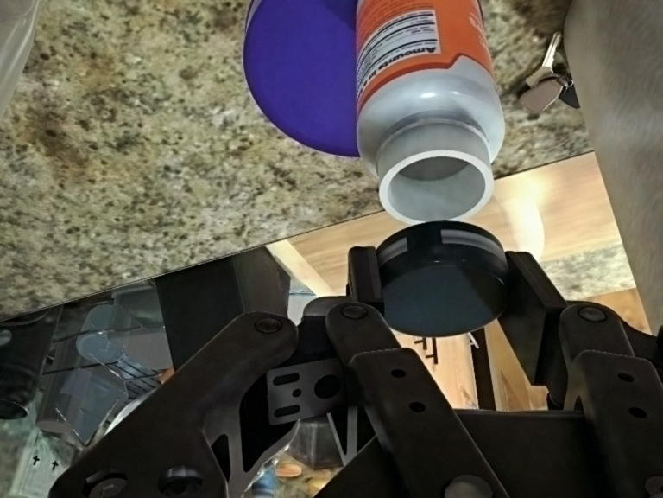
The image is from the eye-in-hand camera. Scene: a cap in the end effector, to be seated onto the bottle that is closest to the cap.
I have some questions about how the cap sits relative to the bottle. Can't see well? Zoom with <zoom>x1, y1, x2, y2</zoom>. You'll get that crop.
<zoom>270, 70, 550, 350</zoom>
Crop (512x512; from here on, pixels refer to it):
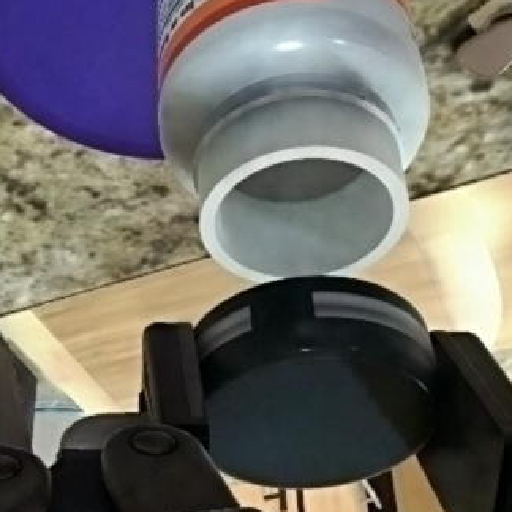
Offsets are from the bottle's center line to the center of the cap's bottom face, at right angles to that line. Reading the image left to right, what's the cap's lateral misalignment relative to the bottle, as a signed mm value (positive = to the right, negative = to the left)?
-2.2 mm
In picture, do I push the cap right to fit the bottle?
Yes
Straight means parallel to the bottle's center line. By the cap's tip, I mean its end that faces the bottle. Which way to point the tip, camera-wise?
Toward the camera.
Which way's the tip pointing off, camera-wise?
Away from the camera.
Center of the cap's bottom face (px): (303, 354)
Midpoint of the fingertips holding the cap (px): (302, 379)
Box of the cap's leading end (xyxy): [181, 273, 428, 422]
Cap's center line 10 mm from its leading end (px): (310, 406)
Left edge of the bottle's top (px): (199, 234)
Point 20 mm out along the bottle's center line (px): (313, 313)
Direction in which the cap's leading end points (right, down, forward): [0.01, -0.78, 0.63]
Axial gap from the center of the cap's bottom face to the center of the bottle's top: 28.4 mm
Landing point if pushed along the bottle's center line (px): (290, 221)
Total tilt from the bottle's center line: 3 deg
